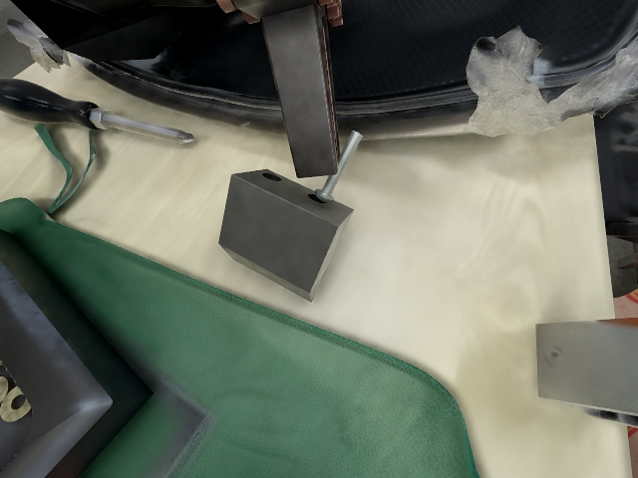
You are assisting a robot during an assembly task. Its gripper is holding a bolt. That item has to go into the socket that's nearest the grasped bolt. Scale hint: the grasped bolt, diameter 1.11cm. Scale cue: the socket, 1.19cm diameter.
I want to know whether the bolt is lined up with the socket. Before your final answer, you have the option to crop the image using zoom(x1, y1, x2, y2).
zoom(270, 110, 390, 230)
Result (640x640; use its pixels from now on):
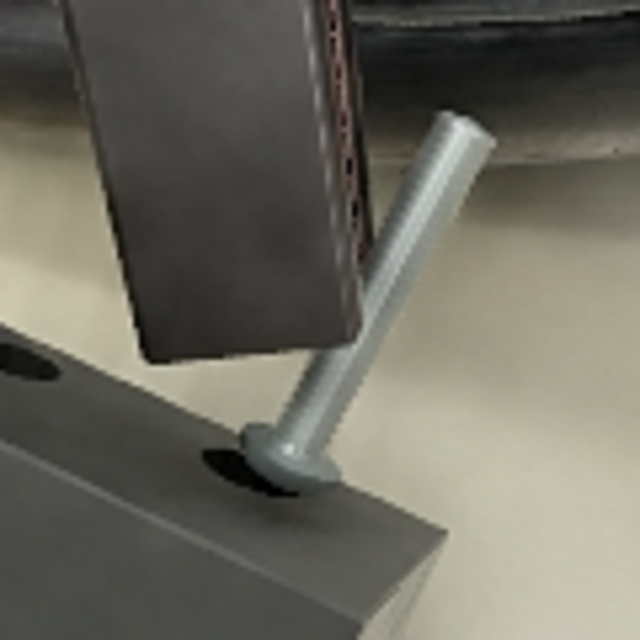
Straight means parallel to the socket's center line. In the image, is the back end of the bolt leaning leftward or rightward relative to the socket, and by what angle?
Rightward, 7°
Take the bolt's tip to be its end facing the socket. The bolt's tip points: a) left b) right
a
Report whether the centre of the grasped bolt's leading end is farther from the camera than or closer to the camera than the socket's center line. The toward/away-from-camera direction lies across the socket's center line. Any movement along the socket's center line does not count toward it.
closer
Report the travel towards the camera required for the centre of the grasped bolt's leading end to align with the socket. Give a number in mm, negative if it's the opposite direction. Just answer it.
-8.9
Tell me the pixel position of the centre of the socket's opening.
(252, 472)
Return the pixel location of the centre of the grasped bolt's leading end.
(278, 479)
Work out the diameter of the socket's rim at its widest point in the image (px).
109 px
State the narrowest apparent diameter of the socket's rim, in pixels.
33 px
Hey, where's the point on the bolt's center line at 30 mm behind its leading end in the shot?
(426, 203)
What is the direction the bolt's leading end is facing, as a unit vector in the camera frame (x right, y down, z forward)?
[-0.45, 0.78, 0.43]
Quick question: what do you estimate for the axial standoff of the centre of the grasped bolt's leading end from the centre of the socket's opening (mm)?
3.0 mm
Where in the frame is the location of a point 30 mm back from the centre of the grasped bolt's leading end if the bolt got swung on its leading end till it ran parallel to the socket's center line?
(389, 186)
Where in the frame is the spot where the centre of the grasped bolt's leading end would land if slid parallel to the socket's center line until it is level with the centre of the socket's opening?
(268, 506)
